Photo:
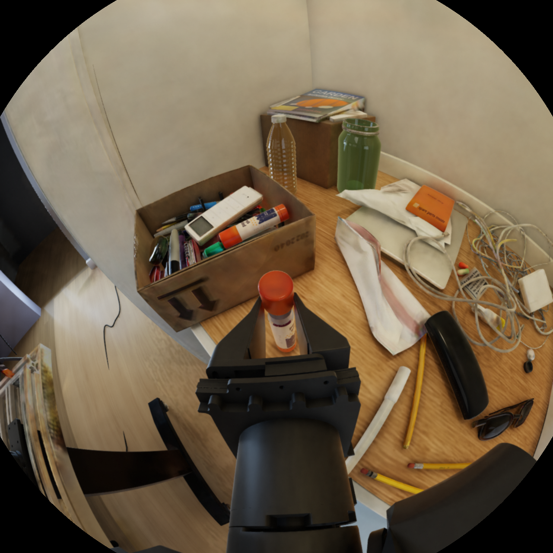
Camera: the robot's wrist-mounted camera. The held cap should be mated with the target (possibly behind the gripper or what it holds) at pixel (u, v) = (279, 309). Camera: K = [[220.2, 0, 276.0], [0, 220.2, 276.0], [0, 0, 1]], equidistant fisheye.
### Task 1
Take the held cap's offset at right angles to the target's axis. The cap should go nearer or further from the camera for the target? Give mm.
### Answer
Further, 2.1 mm.

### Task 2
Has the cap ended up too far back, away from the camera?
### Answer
No

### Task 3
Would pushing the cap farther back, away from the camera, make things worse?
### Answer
No

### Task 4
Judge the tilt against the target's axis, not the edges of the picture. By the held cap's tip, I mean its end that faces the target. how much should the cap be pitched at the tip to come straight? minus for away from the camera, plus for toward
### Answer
+6°

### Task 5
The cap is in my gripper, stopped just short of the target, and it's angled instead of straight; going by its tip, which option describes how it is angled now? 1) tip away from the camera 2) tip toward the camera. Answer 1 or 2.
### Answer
1
